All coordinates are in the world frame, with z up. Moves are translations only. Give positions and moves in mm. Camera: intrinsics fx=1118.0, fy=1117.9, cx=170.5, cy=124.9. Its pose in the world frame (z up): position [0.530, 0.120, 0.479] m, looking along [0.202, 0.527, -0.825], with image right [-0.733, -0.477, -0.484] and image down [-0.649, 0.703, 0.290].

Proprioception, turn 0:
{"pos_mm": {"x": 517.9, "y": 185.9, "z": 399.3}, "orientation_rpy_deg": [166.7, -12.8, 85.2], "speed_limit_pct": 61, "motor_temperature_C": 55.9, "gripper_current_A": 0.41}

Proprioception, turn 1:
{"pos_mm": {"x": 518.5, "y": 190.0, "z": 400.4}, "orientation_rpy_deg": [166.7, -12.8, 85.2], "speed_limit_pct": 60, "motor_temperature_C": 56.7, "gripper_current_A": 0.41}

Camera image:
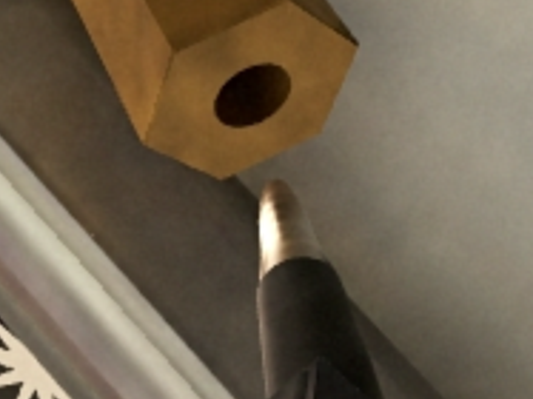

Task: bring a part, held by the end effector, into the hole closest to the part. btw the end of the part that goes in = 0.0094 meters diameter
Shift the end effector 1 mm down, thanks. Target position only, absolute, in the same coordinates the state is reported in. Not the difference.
{"x": 518.5, "y": 190.0, "z": 399.4}

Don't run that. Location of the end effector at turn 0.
{"x": 517.9, "y": 185.9, "z": 399.3}

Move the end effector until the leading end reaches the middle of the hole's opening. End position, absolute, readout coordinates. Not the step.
{"x": 531.1, "y": 188.7, "z": 387.1}

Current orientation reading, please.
[166.7, -12.8, 85.2]
